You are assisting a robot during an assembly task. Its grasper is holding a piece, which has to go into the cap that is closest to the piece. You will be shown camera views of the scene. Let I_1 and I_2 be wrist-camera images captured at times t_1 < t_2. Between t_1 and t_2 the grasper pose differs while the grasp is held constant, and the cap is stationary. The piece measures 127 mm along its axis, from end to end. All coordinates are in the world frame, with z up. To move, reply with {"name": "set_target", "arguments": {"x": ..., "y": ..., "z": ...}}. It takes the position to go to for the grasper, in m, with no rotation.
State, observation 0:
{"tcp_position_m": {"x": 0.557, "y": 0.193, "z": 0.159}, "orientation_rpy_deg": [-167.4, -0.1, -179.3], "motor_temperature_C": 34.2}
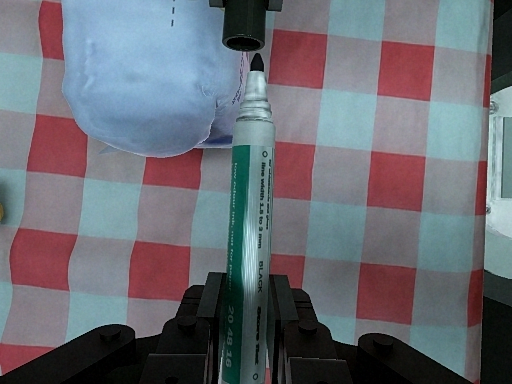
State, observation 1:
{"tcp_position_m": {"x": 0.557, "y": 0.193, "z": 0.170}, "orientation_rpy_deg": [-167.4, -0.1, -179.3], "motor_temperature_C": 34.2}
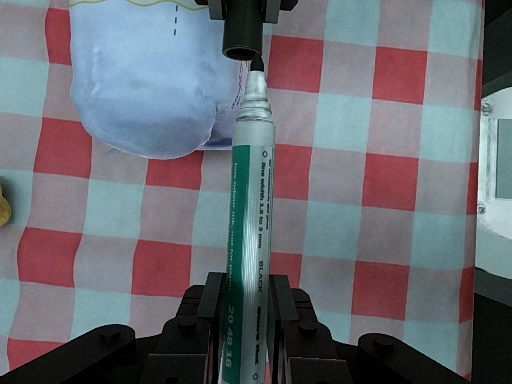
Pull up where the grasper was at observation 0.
{"x": 0.557, "y": 0.193, "z": 0.159}
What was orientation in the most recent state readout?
[-167.4, -0.1, -179.3]
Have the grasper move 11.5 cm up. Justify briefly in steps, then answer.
Now at {"x": 0.557, "y": 0.193, "z": 0.170}
Move by {"x": 0.000, "y": 0.000, "z": 0.115}
x: 0.557 + 0.000 = 0.557
y: 0.193 + 0.000 = 0.193
z: 0.170 + 0.115 = 0.285
So: {"name": "set_target", "arguments": {"x": 0.557, "y": 0.193, "z": 0.285}}
